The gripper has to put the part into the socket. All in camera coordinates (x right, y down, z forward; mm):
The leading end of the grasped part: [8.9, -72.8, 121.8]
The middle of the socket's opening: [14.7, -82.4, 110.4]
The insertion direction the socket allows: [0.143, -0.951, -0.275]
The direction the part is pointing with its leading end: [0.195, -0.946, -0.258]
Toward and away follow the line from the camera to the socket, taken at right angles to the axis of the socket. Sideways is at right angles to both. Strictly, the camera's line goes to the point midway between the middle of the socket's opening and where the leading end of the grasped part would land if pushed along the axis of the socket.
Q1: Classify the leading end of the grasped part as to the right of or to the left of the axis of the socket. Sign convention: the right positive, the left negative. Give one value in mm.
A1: -4.3

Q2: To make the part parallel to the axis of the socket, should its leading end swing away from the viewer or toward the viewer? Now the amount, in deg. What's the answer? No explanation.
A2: 1° toward

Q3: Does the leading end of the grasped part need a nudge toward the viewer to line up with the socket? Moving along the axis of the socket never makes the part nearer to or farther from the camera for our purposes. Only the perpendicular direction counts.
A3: Yes

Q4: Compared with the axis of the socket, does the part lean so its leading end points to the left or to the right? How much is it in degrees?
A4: 3° right
